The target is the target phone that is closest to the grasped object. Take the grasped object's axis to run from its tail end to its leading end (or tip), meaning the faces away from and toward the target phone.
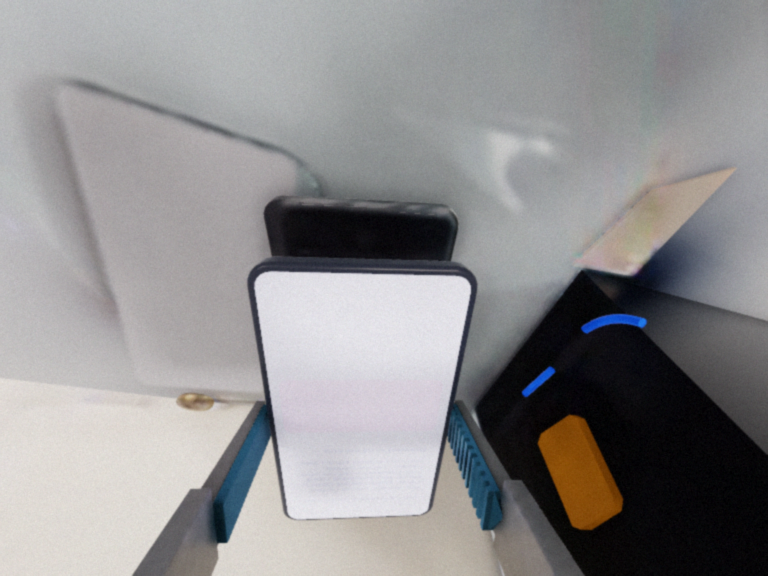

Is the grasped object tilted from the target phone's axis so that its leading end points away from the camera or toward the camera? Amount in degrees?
away, 12°
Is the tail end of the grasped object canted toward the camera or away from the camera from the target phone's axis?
toward
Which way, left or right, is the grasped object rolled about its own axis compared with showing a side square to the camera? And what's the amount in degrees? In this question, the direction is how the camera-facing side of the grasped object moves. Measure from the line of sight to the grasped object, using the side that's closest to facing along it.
right, 1°
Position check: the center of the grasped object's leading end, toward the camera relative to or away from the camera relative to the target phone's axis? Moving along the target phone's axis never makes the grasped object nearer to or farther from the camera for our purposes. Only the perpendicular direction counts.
toward
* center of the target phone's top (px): (362, 350)
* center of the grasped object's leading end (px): (361, 409)
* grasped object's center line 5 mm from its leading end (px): (361, 418)
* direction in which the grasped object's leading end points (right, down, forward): [-0.06, -0.44, 0.90]
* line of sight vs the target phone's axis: 49°
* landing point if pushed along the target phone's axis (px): (362, 345)
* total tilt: 12°
